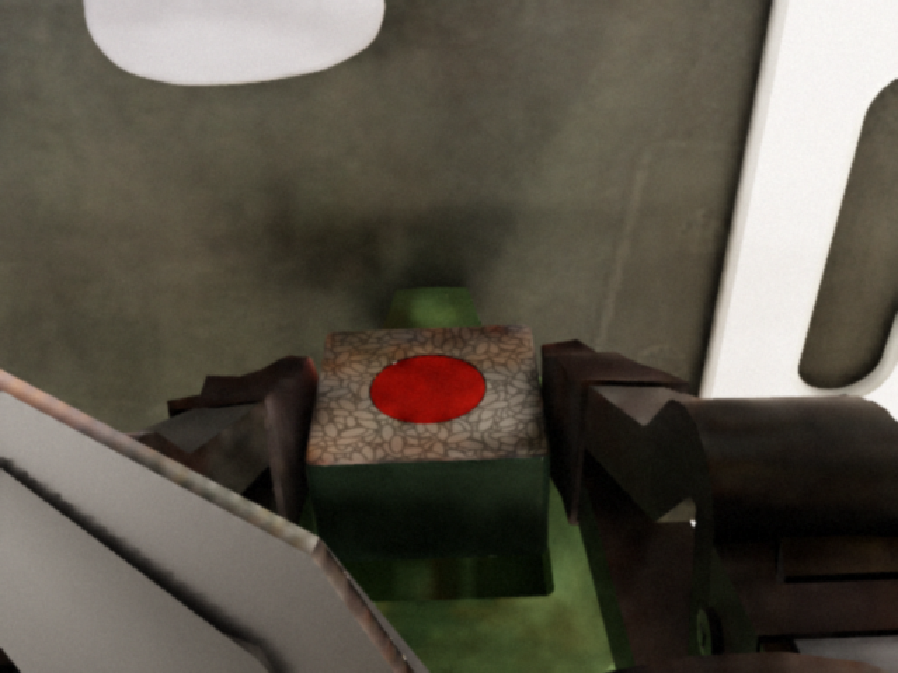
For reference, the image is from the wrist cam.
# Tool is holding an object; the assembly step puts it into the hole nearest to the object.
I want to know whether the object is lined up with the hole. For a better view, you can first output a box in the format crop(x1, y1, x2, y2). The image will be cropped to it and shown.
crop(210, 203, 680, 673)
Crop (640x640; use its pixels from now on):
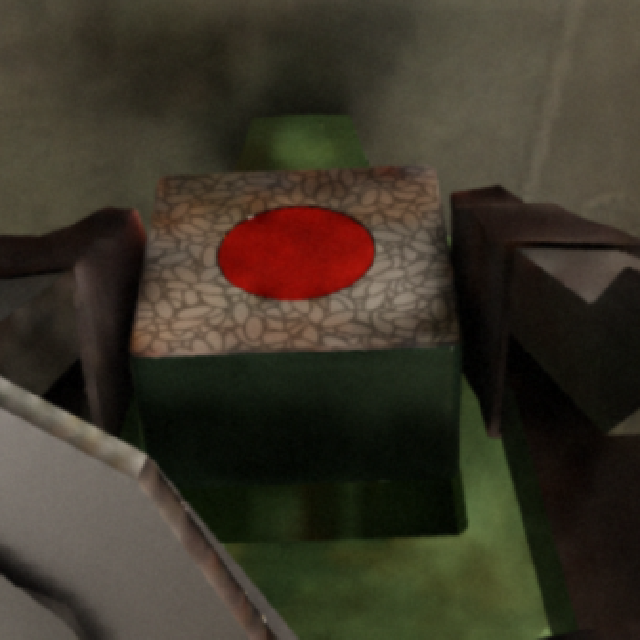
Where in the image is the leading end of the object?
[303, 381]
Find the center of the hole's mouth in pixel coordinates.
[304, 418]
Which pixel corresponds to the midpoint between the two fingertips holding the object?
[298, 255]
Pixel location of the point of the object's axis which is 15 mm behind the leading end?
[298, 287]
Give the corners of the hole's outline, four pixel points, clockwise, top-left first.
[166, 320], [440, 310], [469, 534], [143, 546]
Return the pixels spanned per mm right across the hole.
8.0
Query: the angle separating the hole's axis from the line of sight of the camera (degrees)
42
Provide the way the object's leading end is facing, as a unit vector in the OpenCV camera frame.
[0.04, 0.84, 0.54]
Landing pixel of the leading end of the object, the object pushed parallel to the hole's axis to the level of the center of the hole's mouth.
[304, 392]
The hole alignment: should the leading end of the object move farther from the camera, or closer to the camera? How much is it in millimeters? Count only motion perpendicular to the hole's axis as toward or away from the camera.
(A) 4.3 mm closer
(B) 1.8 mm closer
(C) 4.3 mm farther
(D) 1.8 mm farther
A
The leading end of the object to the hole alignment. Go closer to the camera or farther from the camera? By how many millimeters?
4.3 mm closer
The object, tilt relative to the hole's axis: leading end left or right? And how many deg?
0 degrees
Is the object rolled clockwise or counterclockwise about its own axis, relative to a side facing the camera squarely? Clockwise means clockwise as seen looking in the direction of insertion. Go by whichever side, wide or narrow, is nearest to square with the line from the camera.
Clockwise
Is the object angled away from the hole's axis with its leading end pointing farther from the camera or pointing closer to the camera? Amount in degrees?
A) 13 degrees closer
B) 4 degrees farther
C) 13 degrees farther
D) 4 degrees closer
D
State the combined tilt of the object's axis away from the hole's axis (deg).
4
